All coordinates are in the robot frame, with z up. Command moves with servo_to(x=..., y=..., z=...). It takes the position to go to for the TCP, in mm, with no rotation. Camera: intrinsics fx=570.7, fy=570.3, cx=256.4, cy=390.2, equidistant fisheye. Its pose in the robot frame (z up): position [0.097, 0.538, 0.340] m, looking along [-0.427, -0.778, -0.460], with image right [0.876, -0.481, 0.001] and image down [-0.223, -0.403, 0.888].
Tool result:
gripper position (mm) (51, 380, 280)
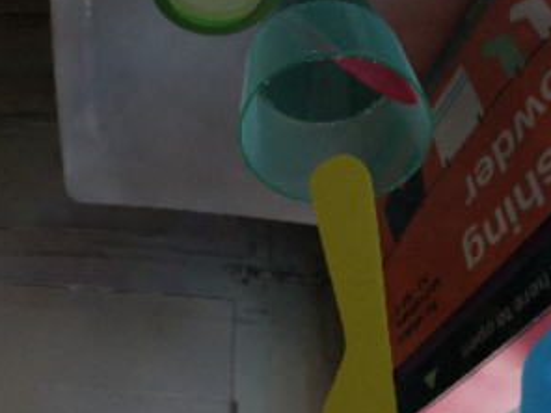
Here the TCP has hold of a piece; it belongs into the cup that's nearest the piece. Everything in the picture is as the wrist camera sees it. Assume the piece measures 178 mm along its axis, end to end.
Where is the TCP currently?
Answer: (51, 380, 280)
